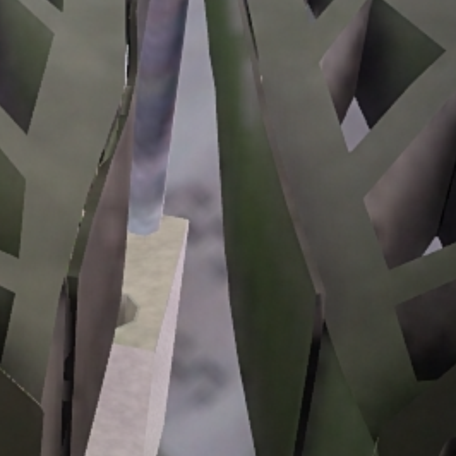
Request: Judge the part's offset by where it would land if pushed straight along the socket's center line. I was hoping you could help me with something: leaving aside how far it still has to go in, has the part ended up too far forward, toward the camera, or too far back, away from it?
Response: forward
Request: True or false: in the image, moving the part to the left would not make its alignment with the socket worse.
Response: True
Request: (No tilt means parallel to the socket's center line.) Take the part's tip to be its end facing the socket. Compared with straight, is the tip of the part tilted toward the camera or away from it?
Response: The tip is tilted 4° away from the camera.
